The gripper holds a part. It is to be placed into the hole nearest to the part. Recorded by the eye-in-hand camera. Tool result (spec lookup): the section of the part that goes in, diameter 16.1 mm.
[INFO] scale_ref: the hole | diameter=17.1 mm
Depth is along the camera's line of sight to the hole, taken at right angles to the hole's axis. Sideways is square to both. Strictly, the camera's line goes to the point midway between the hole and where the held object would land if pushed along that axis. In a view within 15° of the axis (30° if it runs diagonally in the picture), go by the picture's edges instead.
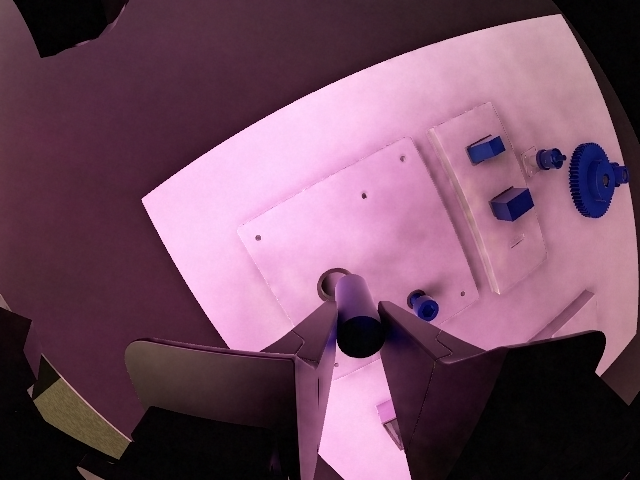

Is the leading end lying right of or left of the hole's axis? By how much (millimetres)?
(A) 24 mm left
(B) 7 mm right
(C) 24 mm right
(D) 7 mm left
B
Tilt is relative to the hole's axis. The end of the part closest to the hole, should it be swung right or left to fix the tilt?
It should be swung left.
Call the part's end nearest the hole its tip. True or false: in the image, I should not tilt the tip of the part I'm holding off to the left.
False
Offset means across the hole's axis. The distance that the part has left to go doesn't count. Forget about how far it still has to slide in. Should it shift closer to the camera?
No
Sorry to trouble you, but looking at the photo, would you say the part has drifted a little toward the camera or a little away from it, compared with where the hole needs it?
toward
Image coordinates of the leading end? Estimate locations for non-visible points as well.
[351, 289]
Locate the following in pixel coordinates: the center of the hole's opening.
[336, 287]
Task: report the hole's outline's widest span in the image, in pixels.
31 px
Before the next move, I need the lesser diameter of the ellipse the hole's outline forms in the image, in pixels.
29 px
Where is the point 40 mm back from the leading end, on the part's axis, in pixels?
[359, 326]
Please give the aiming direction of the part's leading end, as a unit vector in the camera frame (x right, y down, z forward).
[0.04, -0.16, 0.99]
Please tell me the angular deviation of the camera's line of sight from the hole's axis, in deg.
19°
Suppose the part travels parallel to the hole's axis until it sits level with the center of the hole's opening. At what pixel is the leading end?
[346, 277]
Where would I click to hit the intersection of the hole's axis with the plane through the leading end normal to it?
[340, 300]
